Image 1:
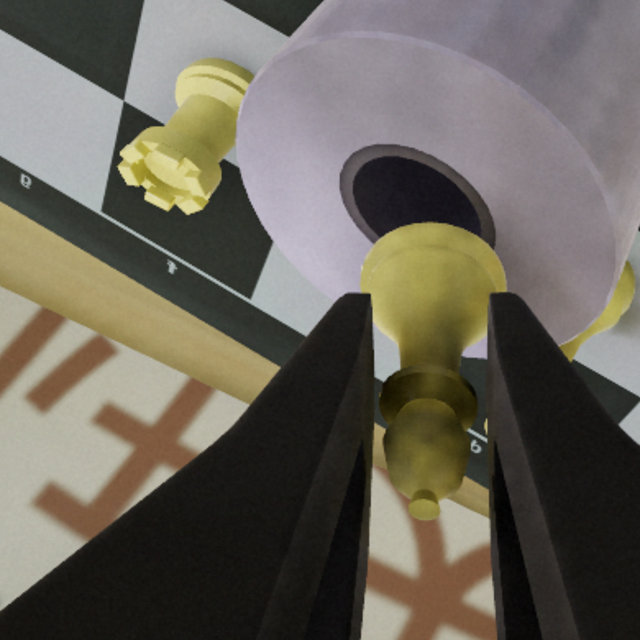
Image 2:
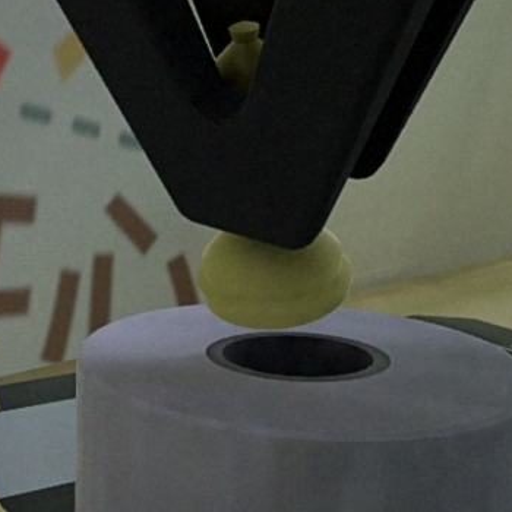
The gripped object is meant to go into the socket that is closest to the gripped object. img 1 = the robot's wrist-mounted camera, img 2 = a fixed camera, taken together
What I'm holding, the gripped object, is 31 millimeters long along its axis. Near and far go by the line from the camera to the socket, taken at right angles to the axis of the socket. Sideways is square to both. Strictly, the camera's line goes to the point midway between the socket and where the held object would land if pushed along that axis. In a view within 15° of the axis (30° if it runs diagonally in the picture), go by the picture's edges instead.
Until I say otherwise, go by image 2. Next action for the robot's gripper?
Swing the gripped object's tail end 5 deg right and 23 deg away from the camera, pivoting on its leading end. Move the gripped object 2.7 mm right and 5.7 mm away from the camera. Then push it straight in.
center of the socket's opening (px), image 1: (415, 211)
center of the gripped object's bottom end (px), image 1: (433, 277)
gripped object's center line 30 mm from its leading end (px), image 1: (432, 493)
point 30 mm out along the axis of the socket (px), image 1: (299, 399)
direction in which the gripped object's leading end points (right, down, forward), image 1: [-0.01, -0.50, 0.87]
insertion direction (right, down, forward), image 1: [0.38, -0.55, 0.74]
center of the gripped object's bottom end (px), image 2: (275, 285)
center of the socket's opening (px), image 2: (297, 354)
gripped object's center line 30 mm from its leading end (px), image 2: (255, 35)
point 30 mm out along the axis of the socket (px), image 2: (306, 98)
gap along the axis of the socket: 9.5 mm
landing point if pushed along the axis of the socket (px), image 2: (272, 367)
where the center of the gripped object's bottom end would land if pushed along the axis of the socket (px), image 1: (463, 223)
